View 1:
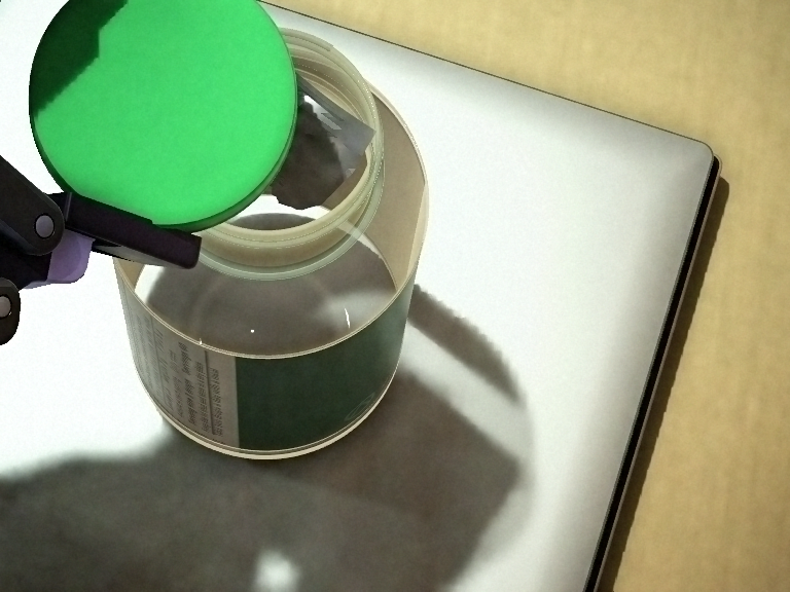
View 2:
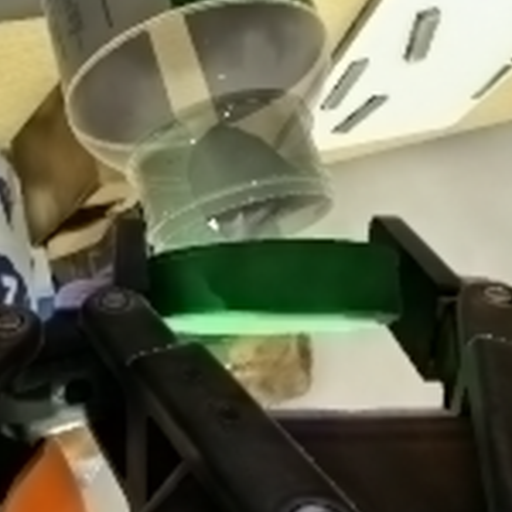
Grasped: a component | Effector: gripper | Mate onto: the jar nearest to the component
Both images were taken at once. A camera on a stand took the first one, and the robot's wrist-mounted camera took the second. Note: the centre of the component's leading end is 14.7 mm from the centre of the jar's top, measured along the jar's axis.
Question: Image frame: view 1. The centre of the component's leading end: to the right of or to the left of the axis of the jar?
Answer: left

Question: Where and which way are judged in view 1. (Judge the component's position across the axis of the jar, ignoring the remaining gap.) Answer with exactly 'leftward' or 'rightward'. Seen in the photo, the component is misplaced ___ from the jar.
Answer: leftward

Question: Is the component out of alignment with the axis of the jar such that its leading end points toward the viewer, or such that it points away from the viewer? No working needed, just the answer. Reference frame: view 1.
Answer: away

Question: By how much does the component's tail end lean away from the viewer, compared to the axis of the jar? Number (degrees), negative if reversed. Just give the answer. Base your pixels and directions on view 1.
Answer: -14

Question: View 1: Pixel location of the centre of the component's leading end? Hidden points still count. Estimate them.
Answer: (163, 103)

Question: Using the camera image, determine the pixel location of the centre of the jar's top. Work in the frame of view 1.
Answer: (266, 129)

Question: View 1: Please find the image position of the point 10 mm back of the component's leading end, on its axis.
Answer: (163, 96)

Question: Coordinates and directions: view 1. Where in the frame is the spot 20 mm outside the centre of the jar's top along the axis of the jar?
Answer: (266, 95)

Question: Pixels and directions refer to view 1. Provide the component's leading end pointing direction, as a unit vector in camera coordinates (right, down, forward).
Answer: [-0.10, 0.06, 0.99]

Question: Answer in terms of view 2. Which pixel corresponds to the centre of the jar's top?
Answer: (245, 231)

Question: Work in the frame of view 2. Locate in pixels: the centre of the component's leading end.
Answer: (263, 264)

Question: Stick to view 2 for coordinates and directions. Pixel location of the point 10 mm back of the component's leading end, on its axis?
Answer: (266, 307)

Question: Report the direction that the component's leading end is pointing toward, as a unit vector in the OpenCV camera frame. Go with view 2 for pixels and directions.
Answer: [-0.01, -0.95, 0.32]

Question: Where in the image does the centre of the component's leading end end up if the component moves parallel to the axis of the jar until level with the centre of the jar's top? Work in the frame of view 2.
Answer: (244, 207)

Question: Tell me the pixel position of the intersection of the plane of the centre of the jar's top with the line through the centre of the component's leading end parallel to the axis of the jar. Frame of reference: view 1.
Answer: (166, 128)
